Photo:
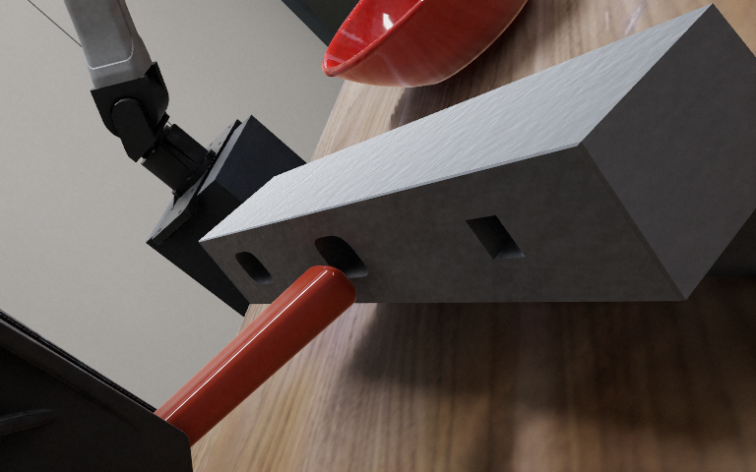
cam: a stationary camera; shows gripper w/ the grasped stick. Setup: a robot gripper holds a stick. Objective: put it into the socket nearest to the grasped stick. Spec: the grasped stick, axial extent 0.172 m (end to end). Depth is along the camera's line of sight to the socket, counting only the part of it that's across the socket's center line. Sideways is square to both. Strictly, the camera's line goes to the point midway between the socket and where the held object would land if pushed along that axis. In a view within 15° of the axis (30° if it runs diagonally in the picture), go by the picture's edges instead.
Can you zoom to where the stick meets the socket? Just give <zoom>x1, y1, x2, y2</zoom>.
<zoom>90, 122, 440, 472</zoom>
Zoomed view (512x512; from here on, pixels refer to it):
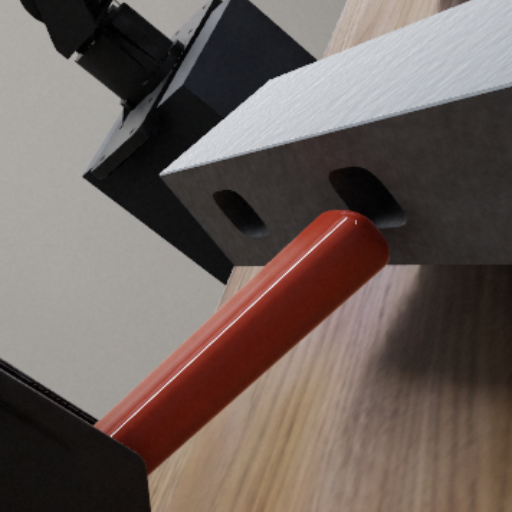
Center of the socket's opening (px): (366, 198)
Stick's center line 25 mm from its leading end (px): (269, 316)
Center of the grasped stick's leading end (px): (366, 227)
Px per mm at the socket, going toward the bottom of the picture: 5.2
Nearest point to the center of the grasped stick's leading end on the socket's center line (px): (352, 211)
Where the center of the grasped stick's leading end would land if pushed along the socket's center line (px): (379, 214)
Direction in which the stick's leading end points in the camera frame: [0.69, -0.64, 0.33]
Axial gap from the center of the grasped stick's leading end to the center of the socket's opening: 4 mm
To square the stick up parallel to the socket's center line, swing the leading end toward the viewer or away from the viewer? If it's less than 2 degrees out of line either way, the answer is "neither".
Away
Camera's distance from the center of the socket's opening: 22.6 cm
